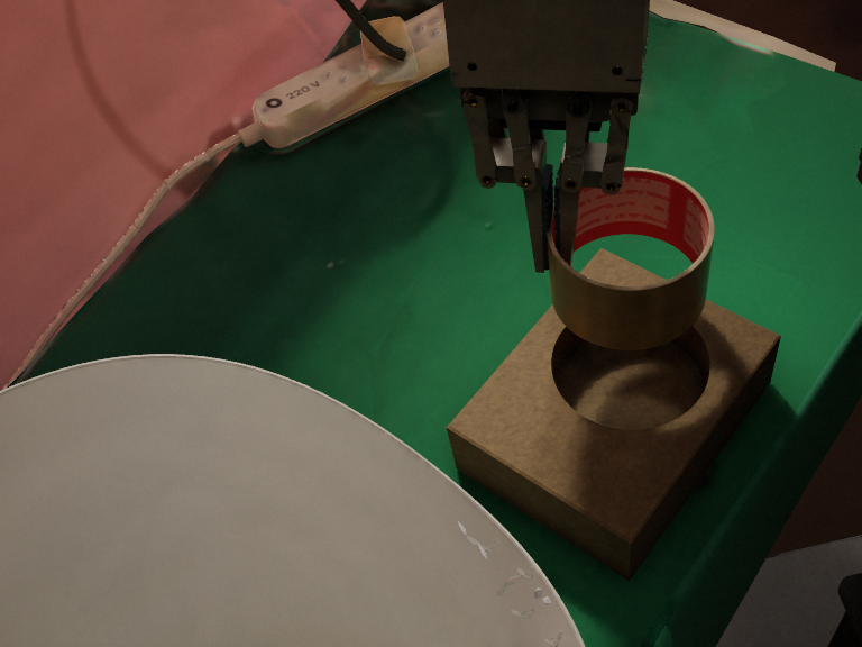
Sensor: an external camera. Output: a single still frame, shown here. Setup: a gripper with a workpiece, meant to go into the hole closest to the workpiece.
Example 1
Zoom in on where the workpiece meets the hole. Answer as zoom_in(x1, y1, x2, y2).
zoom_in(510, 170, 830, 490)
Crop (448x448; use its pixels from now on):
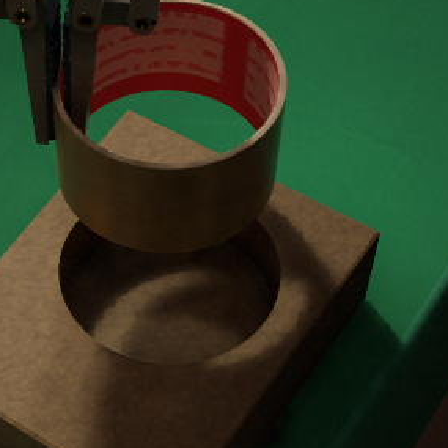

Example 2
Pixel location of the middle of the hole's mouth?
(168, 269)

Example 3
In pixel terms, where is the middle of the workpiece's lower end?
(165, 166)

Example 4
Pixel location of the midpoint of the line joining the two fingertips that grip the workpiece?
(63, 121)

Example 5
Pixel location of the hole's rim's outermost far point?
(170, 182)

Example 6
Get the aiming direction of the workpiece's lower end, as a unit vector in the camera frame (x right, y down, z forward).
[0.13, 0.60, 0.79]

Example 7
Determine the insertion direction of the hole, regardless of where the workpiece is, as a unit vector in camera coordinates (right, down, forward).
[0.14, 0.59, 0.80]

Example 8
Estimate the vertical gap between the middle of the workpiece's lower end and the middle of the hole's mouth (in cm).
3.1

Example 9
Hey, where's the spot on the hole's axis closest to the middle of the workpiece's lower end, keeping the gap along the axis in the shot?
(169, 221)

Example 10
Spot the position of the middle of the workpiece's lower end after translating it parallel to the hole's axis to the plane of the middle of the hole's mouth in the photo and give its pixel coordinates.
(163, 215)

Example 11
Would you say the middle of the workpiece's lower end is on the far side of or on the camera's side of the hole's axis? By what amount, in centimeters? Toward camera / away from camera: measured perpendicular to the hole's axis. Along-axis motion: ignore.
2.6 cm to the far side

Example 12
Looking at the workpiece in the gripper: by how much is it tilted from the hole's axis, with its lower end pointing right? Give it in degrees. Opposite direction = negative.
0

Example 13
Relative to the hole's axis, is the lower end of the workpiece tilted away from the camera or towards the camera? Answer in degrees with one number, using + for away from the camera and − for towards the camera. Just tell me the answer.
-1

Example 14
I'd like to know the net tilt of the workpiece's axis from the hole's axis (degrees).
1
